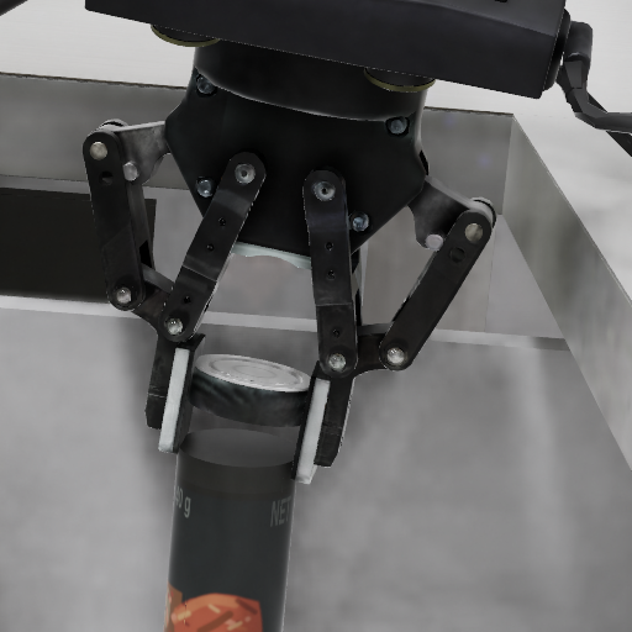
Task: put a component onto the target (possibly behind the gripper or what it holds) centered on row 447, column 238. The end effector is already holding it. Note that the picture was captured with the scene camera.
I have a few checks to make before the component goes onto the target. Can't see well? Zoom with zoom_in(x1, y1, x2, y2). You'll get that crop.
zoom_in(120, 320, 360, 560)
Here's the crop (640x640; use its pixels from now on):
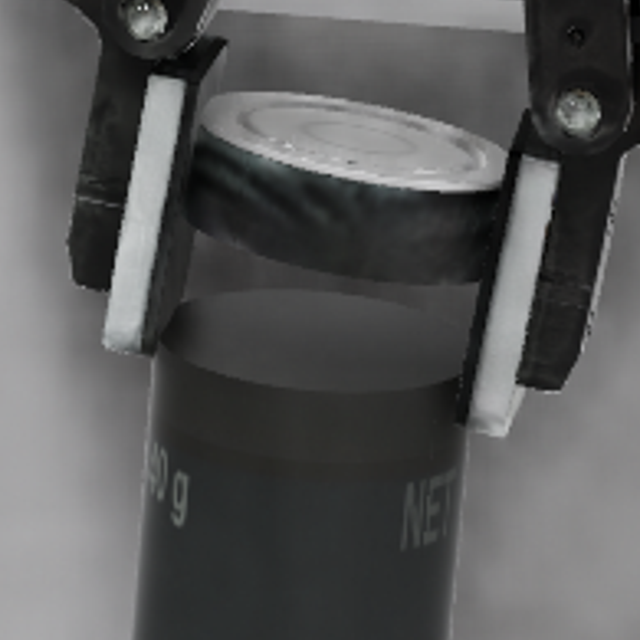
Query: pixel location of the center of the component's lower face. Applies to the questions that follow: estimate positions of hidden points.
[339, 237]
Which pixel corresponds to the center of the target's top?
[316, 339]
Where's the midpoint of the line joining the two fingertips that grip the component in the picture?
[311, 384]
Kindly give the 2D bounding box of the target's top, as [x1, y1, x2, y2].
[153, 289, 479, 392]
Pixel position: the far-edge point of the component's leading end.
[341, 200]
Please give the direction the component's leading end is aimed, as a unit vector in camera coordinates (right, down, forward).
[-0.19, 0.96, 0.19]
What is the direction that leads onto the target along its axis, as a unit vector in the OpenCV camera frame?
[-0.09, 0.96, 0.26]
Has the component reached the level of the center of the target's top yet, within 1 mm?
No
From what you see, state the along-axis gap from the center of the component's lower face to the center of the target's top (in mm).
13 mm
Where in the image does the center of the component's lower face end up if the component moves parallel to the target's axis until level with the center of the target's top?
[330, 339]
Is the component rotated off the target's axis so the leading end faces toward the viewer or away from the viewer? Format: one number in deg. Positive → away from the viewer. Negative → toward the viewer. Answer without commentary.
-4
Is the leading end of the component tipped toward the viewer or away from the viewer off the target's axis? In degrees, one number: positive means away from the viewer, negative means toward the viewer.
-4
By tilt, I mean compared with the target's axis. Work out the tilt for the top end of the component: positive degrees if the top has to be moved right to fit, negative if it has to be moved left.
-6°
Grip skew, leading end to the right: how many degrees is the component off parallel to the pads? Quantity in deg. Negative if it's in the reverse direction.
0
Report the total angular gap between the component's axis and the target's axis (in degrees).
7 degrees
